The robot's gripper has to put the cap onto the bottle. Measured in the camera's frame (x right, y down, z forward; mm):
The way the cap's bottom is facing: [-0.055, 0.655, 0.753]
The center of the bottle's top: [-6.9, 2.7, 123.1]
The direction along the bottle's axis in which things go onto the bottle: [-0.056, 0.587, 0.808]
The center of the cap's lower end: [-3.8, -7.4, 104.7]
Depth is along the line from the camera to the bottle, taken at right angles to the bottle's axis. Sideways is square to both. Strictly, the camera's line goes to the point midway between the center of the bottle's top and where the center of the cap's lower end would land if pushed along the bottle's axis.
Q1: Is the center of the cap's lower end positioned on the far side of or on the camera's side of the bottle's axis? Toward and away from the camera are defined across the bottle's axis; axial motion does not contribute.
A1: Camera's side

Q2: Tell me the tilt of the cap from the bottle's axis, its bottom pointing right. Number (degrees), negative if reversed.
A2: 0

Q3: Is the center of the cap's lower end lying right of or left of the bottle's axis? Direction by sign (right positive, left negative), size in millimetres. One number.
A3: 1.9

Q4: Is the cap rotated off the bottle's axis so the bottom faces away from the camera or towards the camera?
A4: Towards
